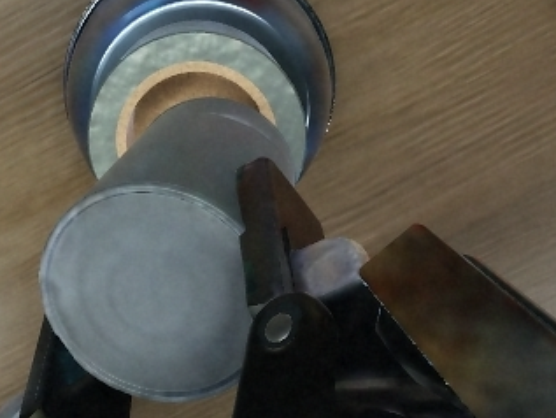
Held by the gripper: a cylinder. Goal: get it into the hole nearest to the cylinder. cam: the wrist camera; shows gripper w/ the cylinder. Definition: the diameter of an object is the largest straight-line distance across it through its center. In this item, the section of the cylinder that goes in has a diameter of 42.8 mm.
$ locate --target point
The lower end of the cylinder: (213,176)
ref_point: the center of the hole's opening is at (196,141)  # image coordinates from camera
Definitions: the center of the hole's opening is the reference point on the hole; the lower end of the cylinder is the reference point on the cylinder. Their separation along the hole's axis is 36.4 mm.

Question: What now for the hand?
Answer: Swing the cylinder's tail end 11° to the right and 3° toward the top of the picture, pivoting on its leading end. Move the cylinder 0.005 m to the left. Then slide it straight in.
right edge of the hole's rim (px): (267,142)
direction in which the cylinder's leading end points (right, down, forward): [0.22, -0.28, 0.93]
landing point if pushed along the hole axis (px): (211,140)
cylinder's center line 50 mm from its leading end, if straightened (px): (218,255)
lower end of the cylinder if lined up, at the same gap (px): (195,176)
